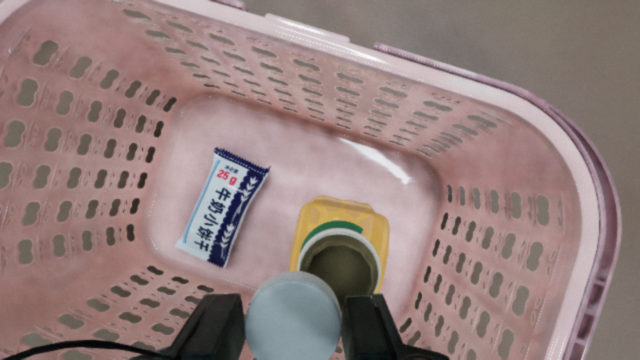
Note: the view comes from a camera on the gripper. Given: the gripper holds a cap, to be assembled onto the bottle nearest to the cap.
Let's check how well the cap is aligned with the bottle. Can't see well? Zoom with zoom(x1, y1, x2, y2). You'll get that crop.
zoom(200, 130, 430, 360)
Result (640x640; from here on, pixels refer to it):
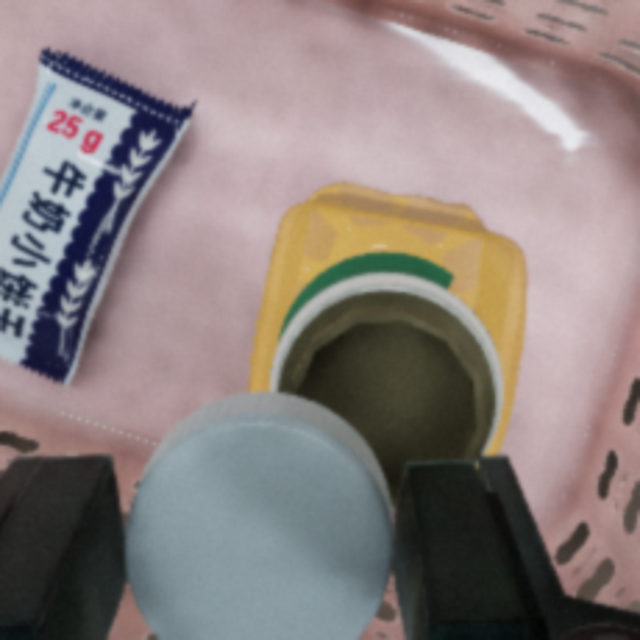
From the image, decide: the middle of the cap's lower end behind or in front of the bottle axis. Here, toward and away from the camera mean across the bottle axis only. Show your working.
Leading end at [263, 520], bottle at [386, 410]
Gap along the axis ≈ 18.1 mm
Pushed straight on, it lands at [275, 482]
Its miss has a component of 92.9 px away from the viewer
Scale that way ≈ 5.97 px/mm
Offset = 92.9 / 5.97 = 15.6 mm
So: behind
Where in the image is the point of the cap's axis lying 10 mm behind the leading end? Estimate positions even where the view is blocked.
[259, 543]
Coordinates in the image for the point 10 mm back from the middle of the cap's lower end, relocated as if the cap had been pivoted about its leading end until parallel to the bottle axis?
[254, 545]
